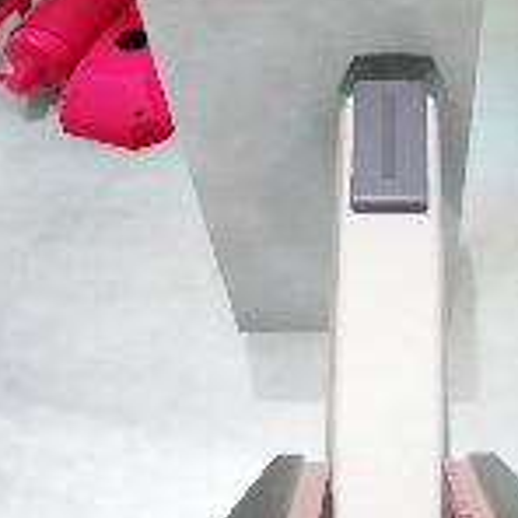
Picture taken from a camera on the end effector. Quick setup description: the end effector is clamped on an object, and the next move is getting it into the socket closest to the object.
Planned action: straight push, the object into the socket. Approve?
Yes. It's lined up and straight, so slide it straight in.

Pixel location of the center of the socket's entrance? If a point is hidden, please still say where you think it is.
(391, 77)

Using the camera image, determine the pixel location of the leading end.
(388, 96)

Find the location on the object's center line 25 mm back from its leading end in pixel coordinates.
(387, 205)

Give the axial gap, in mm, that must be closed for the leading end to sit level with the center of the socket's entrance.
5 mm

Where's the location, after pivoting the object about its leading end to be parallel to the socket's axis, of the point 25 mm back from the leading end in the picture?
(387, 207)

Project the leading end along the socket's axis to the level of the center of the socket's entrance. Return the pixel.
(388, 78)
